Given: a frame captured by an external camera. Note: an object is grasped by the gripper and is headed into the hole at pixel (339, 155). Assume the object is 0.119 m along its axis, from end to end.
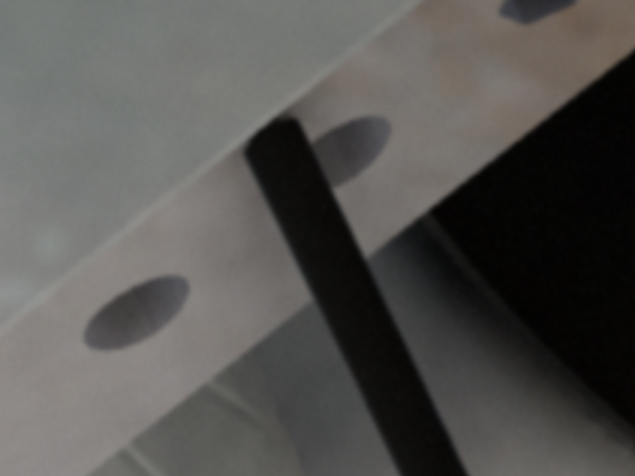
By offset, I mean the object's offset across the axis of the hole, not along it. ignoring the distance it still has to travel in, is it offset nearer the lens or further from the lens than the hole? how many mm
nearer the lens, 7.3 mm
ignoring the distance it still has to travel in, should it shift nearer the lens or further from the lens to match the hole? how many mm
further from the lens, 7.3 mm
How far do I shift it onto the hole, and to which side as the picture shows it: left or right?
3.9 mm to the right
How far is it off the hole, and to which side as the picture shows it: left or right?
3.9 mm to the left
